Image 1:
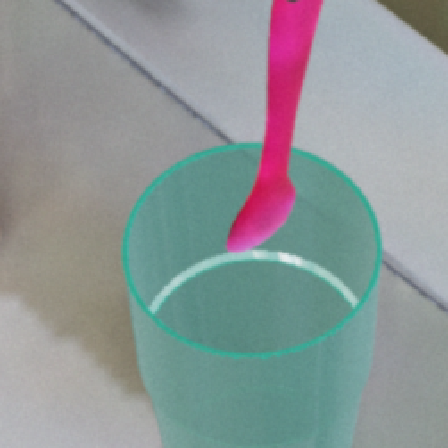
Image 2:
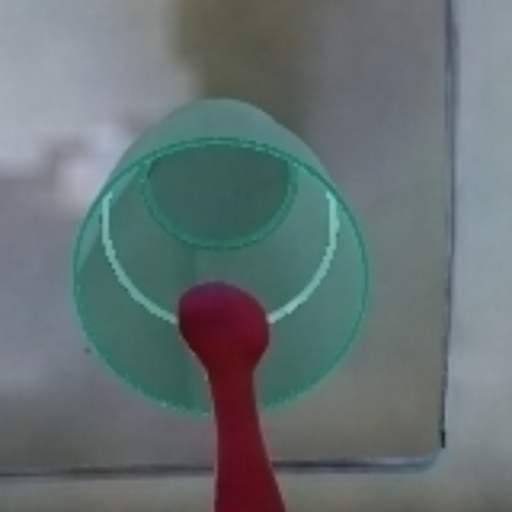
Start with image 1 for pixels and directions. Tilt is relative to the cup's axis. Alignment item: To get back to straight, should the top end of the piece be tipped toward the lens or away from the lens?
The top end should be tipped 3° away from the lens.
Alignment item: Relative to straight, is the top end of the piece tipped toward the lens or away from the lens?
The top end is tipped 3° toward the lens.
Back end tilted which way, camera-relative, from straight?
Toward the camera.
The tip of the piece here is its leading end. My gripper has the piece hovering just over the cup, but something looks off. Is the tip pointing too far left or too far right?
Too far left.
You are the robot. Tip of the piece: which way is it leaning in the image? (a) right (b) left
b
